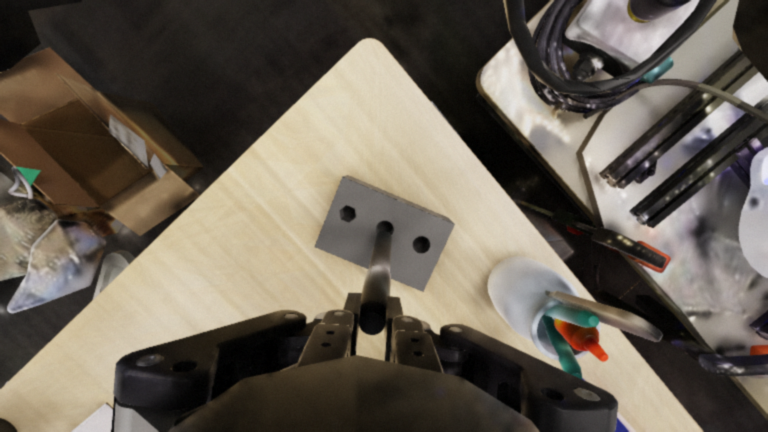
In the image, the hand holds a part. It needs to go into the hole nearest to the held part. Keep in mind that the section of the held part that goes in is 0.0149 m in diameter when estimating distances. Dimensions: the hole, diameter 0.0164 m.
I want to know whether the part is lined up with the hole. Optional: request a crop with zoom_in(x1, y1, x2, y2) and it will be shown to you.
zoom_in(330, 180, 430, 280)
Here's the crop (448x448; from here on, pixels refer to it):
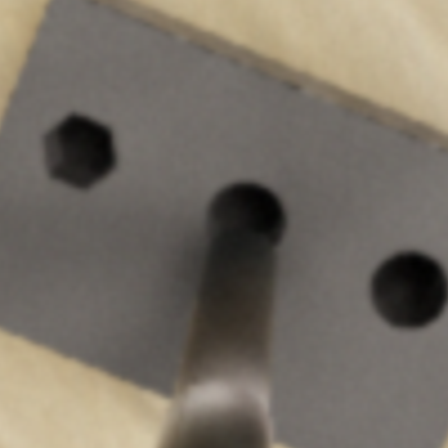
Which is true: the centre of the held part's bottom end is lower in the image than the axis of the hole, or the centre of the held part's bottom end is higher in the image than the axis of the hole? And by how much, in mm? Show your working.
Leading end at [240, 260], hole at [245, 221]
Gap along the axis ≈ 5.1 mm
Pushed straight in, it lands at [241, 255]
Its miss has a component of 33.6 px toward the bottom of the picture
Scale that way ≈ 4.76 px/mm
Offset = 33.6 / 4.76 = 7.1 mm
So: 7.1 mm lower
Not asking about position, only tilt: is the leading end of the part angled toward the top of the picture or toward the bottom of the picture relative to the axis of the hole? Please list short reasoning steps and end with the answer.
Leading end at [240, 260]
50 mm back along its center line: [227, 355]
If it were straight, that would be at [234, 327]
The difference has a component of 28.1 px toward the bottom of the picture
At about 5.73 px/mm, that's 28.1 / 5.73 = 4.9 mm
Its back end leans asin(4.9 / 50) = 6° that way, so its leading end points toward the top of the picture
So: Up
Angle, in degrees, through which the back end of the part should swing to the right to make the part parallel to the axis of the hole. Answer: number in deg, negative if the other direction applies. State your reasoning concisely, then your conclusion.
Leading end at [240, 260]
50 mm back along its center line: [227, 355]
If it were straight, that would be at [234, 327]
The difference has a component of 6.6 px to the left
At about 5.92 px/mm, that's 6.6 / 5.92 = 1.1 mm
Its back end leans asin(1.1 / 50) = 1° that way, so its leading end points to the right
So: 1
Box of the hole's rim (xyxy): [205, 182, 285, 260]
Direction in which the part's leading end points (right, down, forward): [0.04, -0.25, 0.97]
